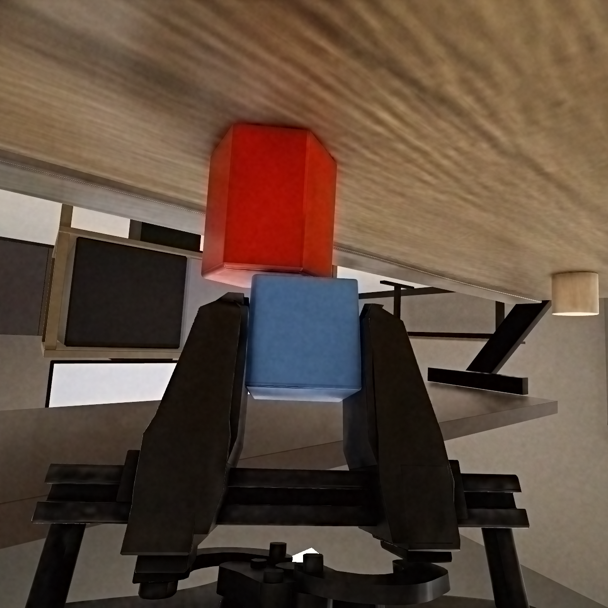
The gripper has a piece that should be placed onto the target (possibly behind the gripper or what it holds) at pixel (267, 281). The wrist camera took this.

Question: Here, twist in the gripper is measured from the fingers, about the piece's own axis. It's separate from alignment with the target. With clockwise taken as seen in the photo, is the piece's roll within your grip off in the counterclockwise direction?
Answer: Yes

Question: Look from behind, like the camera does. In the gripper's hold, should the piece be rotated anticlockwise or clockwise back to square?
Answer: It should be rotated clockwise by 3 degrees.

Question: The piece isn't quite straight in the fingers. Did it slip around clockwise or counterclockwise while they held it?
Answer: It slipped around counterclockwise, 3 degrees.

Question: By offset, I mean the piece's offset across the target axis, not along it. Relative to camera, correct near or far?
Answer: Far

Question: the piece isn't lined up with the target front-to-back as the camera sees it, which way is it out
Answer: forward, toward the camera

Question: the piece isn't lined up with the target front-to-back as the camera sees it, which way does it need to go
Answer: back, away from the camera

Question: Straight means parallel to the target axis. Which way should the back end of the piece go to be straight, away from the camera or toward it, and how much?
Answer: Away from the camera, 16 degrees.

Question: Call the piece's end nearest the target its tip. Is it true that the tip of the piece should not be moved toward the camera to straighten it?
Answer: No

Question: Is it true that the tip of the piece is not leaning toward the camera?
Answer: Yes

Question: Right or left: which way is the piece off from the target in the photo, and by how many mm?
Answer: Right, 11.2 mm

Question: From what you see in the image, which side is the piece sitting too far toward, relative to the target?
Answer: The right
